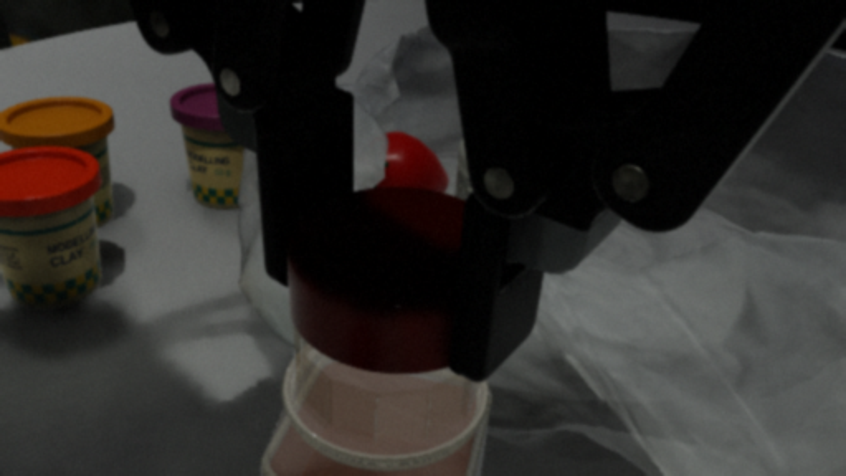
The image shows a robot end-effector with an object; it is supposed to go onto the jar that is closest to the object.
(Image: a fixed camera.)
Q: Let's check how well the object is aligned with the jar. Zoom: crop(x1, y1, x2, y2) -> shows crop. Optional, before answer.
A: crop(180, 146, 510, 476)
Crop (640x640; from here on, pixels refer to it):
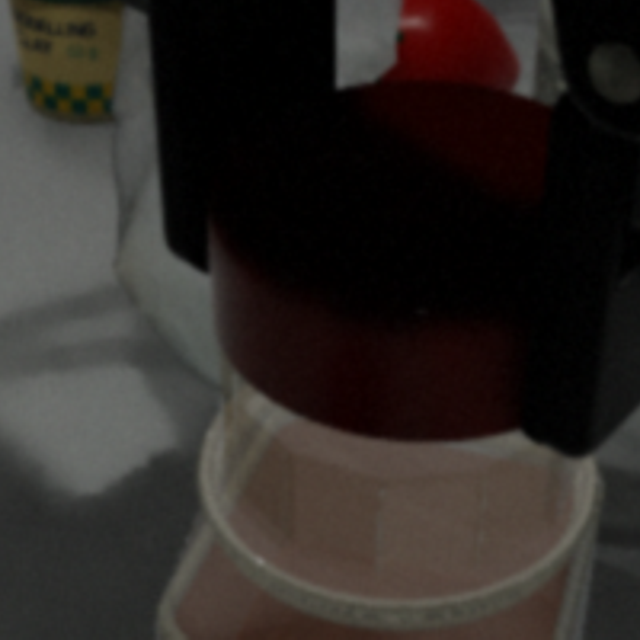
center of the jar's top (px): [404, 361]
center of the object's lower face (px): [422, 297]
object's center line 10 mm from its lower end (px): [425, 218]
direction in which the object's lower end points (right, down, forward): [-0.05, 0.84, 0.55]
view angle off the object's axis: 52°
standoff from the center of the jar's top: 3 mm
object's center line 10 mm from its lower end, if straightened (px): [427, 216]
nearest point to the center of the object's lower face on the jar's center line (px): [405, 339]
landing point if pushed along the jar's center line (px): [421, 318]
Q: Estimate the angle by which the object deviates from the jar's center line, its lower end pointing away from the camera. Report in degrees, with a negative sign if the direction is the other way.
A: 3
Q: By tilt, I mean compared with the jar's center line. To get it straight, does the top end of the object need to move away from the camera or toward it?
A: Away
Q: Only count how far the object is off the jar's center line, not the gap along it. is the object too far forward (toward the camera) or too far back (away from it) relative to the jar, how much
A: too far back, 8 mm
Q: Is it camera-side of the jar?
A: No.
